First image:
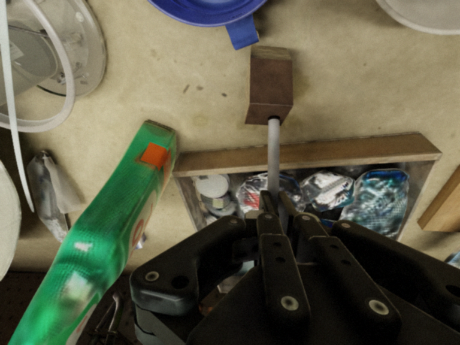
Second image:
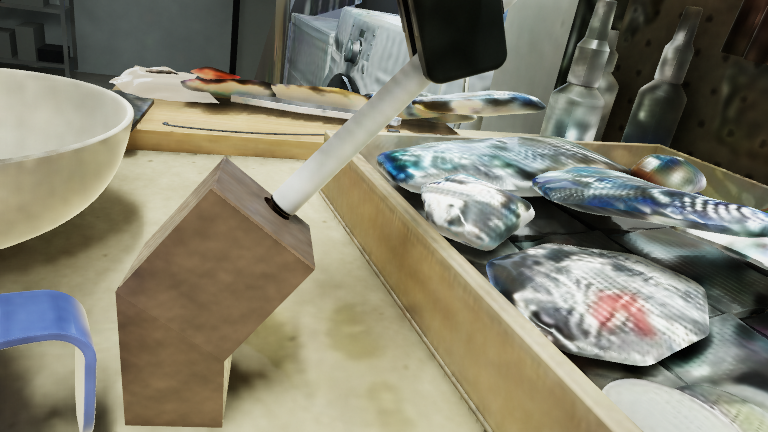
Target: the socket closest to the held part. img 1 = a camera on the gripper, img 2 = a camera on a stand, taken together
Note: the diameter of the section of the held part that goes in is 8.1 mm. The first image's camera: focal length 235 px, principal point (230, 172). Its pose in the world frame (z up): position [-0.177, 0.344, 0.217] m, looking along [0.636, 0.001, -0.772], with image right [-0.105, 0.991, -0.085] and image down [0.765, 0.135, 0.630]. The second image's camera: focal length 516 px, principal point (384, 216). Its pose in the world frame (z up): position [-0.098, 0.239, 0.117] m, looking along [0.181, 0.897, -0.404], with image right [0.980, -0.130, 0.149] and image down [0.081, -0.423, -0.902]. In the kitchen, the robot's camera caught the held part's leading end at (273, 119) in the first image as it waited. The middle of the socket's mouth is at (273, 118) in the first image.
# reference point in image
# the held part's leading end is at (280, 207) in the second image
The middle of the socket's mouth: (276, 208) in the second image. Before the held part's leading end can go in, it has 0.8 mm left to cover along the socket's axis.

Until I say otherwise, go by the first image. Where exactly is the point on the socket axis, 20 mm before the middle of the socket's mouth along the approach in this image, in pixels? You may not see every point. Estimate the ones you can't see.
(274, 144)
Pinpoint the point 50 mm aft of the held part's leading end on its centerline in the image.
(273, 187)
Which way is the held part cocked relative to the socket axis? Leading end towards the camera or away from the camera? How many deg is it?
Towards, 2 deg
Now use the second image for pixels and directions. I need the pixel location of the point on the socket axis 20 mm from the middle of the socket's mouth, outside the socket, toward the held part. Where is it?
(326, 156)
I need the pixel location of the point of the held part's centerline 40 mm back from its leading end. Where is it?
(385, 105)
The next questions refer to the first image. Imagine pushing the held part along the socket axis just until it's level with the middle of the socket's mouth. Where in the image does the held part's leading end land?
(273, 118)
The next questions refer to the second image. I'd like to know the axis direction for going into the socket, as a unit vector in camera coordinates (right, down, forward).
[-0.70, 0.70, 0.13]
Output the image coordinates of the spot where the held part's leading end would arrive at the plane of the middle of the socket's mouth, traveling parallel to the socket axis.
(278, 209)
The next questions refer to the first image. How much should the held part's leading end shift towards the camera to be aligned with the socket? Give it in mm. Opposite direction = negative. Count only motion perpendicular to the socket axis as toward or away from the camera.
0.5
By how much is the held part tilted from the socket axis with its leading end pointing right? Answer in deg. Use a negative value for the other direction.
1
